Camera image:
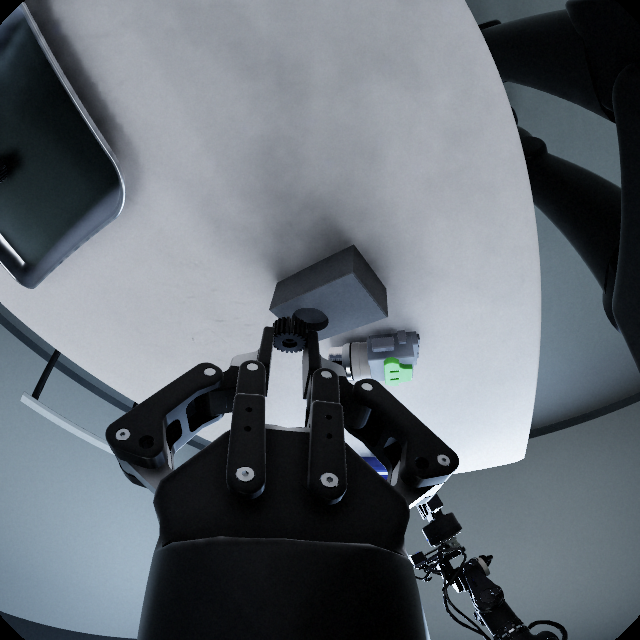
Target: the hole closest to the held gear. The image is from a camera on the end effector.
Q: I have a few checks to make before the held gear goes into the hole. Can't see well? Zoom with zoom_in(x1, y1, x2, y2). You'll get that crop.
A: zoom_in(260, 250, 370, 360)
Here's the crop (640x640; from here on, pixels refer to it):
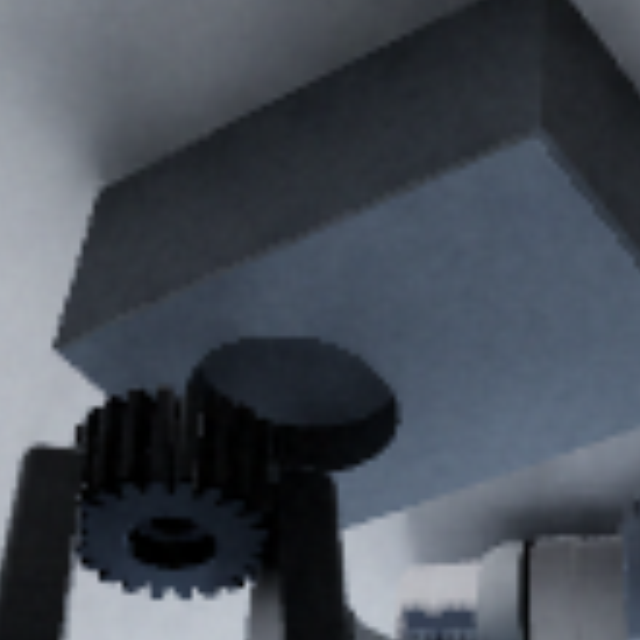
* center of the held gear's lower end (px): (178, 448)
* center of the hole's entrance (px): (291, 408)
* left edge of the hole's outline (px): (185, 388)
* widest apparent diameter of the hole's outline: 216 px
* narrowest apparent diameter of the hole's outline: 136 px
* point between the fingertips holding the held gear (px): (169, 533)
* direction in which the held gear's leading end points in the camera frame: [0.01, -0.78, 0.63]
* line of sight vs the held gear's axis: 53°
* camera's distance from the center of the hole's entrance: 18.8 cm
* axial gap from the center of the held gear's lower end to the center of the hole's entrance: 10.4 mm
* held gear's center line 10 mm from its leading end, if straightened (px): (161, 527)
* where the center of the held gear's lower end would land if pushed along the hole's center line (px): (194, 372)
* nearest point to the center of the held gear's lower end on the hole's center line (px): (279, 485)

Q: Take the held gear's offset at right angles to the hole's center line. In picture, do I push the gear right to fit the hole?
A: Yes

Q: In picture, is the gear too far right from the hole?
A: No

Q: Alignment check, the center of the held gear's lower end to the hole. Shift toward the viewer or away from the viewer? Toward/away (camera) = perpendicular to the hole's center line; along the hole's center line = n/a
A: away
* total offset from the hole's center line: 11.3 mm
